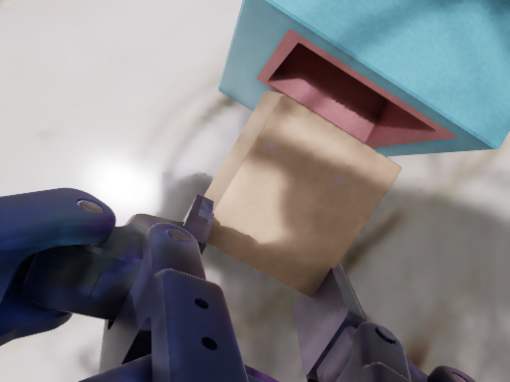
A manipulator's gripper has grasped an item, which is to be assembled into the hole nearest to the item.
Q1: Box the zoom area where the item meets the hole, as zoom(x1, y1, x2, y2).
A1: zoom(210, 0, 510, 300)
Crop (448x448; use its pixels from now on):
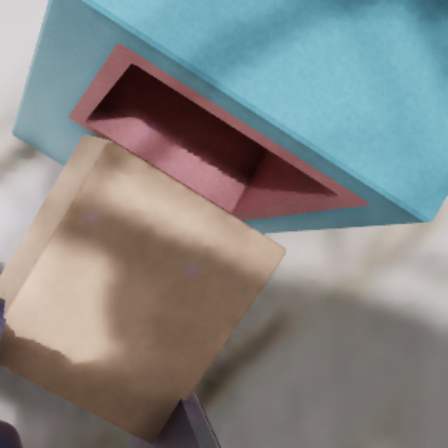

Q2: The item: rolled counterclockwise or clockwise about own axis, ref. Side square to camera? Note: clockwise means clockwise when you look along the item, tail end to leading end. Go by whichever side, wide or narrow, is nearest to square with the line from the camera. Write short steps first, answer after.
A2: Across its leading end, its midline runs from (94, 135) to (247, 229)
Square to the camera, that would run from (94, 136) to (253, 232)
So it's rolled about 14° clockwise
=> clockwise

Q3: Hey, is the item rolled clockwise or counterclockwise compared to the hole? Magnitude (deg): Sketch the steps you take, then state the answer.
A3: Across its leading end, its midline runs from (94, 135) to (247, 229)
Matched to the hole, that would run from (94, 135) to (249, 230)
So it's rolled about 3° clockwise
=> clockwise, 3°

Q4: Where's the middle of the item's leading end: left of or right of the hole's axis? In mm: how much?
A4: left, 0.1 mm

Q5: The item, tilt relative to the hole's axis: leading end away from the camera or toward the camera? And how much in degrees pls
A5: toward, 12°

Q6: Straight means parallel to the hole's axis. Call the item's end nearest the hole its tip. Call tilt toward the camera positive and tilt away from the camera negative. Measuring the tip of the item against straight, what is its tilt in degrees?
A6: +12°

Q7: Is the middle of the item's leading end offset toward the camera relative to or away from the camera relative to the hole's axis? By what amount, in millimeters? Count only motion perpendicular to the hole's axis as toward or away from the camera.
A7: away, 10.5 mm

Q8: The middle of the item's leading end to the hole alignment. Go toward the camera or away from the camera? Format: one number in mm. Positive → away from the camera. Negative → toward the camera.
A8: -10.5

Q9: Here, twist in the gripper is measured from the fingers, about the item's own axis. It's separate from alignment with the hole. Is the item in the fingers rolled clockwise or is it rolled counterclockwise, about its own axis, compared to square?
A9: clockwise

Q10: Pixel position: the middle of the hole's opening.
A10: (191, 153)

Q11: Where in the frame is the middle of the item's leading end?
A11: (173, 183)

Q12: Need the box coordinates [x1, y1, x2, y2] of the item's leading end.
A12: [84, 132, 289, 250]

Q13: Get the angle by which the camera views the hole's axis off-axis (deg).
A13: 74°

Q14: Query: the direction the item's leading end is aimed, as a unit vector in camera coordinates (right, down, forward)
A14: [0.51, -0.84, -0.18]

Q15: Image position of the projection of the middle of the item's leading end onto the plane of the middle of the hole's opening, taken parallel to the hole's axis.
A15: (184, 164)

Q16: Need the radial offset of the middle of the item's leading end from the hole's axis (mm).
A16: 10.5 mm
